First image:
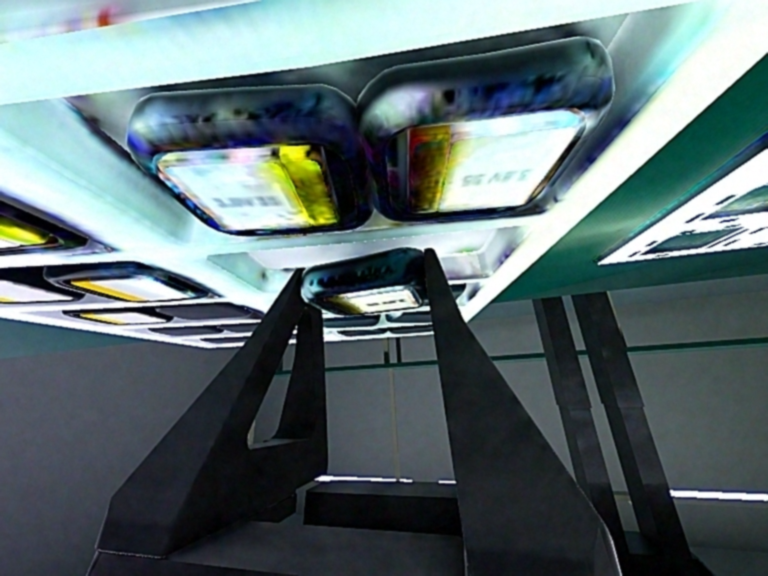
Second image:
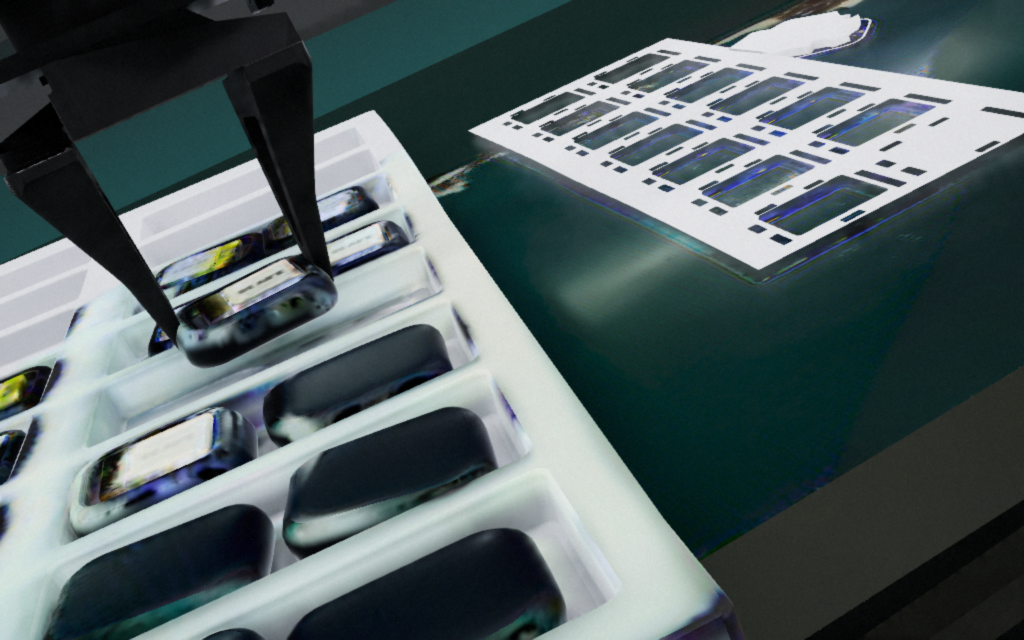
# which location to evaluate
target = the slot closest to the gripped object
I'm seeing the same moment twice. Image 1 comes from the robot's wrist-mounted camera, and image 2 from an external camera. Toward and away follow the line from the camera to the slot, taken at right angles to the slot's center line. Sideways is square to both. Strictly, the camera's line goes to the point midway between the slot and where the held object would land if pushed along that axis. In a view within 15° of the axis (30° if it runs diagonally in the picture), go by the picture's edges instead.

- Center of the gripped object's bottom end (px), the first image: (369, 272)
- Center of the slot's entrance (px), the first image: (368, 268)
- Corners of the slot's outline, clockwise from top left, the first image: (196, 256), (534, 225), (491, 277), (266, 295)
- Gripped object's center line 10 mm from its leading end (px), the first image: (370, 295)
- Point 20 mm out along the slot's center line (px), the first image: (370, 314)
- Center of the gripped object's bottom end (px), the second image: (261, 327)
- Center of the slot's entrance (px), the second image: (263, 341)
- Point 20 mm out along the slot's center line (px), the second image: (236, 286)
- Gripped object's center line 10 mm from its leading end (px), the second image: (248, 300)
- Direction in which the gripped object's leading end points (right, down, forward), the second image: [0.34, 0.86, 0.38]
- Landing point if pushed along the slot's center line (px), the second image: (265, 336)
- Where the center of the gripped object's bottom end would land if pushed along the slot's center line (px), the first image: (369, 265)

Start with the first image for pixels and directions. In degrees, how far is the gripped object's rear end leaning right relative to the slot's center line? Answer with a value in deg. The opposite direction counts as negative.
0

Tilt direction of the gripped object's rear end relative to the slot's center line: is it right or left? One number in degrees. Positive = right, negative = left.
0

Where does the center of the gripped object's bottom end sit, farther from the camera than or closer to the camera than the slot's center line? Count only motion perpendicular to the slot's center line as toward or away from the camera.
Closer

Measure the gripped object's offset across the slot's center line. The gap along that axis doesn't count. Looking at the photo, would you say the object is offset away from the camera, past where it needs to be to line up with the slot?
No
